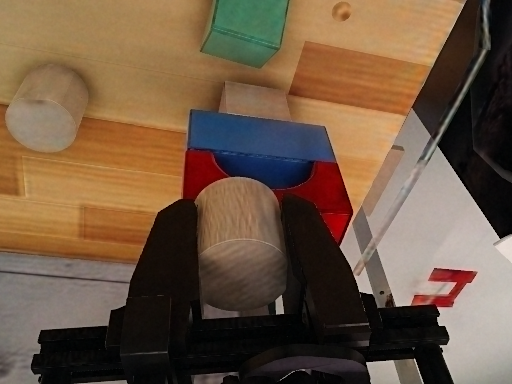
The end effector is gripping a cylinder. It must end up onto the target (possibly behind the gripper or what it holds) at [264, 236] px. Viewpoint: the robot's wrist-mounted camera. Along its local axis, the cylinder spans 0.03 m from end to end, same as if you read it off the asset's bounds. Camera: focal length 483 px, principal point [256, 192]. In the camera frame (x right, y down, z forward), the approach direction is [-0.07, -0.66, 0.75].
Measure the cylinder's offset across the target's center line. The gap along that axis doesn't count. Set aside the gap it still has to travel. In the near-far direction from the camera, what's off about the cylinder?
It's too near the camera.
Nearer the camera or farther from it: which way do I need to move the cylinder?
Farther from it.
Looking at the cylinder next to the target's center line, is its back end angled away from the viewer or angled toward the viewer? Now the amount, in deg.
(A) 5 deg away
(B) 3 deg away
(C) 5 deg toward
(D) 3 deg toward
C
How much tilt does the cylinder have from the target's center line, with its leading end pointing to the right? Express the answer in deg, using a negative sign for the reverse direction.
-1
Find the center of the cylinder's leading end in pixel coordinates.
[236, 211]
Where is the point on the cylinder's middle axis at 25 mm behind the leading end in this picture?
[240, 266]
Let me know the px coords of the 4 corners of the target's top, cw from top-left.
[182, 201], [355, 213], [333, 267], [177, 259]
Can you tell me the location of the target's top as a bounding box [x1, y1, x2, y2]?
[177, 201, 355, 267]
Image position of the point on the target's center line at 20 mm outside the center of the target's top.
[269, 281]
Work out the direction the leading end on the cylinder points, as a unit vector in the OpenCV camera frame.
[-0.08, -0.59, 0.81]
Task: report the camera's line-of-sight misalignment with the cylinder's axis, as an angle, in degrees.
38 deg
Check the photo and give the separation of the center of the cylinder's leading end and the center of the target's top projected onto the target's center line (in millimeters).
7 mm
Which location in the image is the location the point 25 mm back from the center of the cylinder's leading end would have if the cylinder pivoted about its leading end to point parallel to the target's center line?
[240, 272]
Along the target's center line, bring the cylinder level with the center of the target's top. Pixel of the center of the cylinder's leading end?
[235, 198]
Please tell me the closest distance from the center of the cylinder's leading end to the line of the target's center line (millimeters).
22 mm
